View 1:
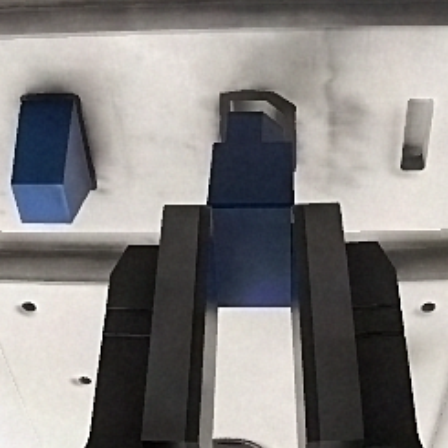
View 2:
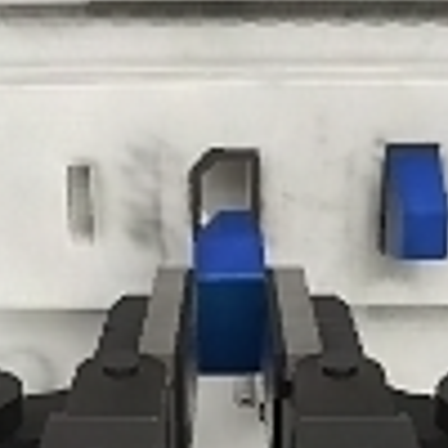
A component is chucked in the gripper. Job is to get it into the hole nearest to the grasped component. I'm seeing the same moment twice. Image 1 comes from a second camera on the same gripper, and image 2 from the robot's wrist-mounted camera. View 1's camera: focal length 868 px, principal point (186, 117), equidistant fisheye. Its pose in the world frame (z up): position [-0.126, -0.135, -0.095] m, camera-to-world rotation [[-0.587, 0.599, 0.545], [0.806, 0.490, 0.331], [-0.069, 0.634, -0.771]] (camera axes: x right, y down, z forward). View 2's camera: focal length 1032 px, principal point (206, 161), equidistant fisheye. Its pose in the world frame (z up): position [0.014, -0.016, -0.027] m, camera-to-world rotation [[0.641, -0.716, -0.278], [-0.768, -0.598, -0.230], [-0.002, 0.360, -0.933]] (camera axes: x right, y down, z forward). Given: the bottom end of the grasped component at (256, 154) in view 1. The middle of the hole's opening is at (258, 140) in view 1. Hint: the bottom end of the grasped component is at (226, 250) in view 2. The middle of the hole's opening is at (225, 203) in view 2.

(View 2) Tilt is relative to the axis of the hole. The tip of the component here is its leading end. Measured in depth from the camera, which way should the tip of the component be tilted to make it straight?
Away from the camera
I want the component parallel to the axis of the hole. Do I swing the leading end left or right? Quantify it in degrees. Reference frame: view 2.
Right, 1°
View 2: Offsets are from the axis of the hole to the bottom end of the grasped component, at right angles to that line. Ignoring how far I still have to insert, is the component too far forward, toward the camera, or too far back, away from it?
It's too far back.
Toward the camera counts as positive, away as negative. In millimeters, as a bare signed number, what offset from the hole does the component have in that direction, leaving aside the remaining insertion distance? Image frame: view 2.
-5
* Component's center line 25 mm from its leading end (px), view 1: (252, 257)
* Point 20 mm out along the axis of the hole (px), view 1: (257, 220)
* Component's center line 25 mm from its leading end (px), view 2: (230, 326)
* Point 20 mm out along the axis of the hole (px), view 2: (226, 247)
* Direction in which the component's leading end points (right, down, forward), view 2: [-0.01, -0.44, 0.90]
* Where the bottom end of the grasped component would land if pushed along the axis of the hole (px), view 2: (225, 228)
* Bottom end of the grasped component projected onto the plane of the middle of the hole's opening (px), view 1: (257, 117)
